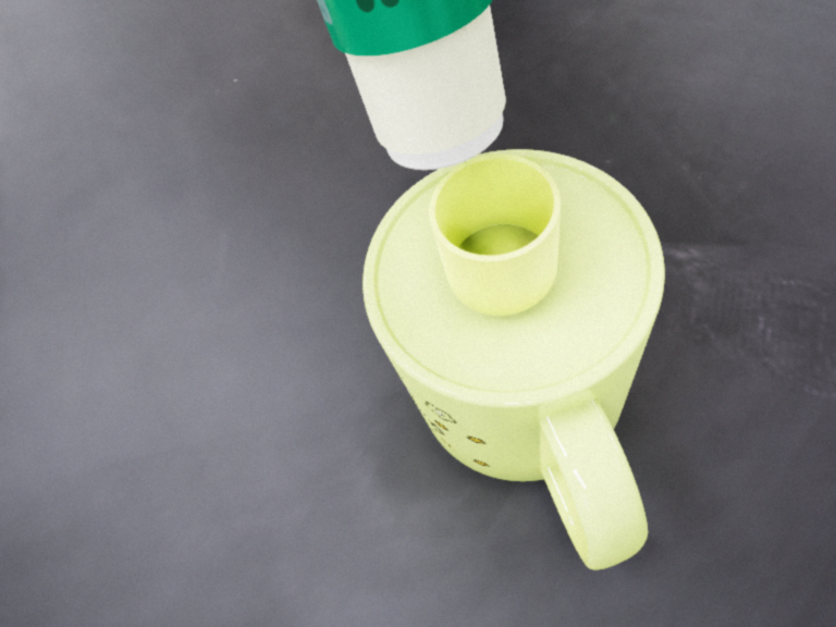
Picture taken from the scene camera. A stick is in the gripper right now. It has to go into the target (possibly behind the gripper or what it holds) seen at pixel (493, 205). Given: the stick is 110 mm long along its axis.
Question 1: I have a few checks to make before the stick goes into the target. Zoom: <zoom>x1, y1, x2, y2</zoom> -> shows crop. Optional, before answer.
<zoom>270, 0, 650, 380</zoom>
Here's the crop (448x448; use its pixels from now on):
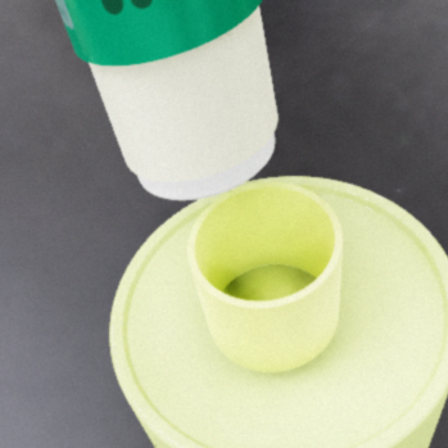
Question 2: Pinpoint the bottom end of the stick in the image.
(205, 159)
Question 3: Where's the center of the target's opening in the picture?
(263, 241)
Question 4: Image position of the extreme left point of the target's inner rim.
(194, 254)
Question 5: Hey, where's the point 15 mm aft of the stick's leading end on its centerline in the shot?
(184, 78)
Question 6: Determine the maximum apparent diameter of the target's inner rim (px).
141
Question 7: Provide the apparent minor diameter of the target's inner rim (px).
111
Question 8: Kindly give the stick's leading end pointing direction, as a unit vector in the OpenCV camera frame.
[0.27, 0.64, 0.72]
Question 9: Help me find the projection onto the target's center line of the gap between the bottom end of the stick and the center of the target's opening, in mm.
20.1
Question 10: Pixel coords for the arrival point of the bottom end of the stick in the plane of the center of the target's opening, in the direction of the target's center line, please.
(220, 230)
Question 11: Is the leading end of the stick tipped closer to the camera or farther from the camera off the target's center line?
closer
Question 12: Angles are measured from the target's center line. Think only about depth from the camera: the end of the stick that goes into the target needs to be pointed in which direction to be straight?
Away from the camera
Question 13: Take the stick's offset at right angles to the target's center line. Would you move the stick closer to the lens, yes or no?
Yes
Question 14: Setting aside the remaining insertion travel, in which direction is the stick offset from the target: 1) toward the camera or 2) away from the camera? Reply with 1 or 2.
2
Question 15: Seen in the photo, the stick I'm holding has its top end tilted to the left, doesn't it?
Yes
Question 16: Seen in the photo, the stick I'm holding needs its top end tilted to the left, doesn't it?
No
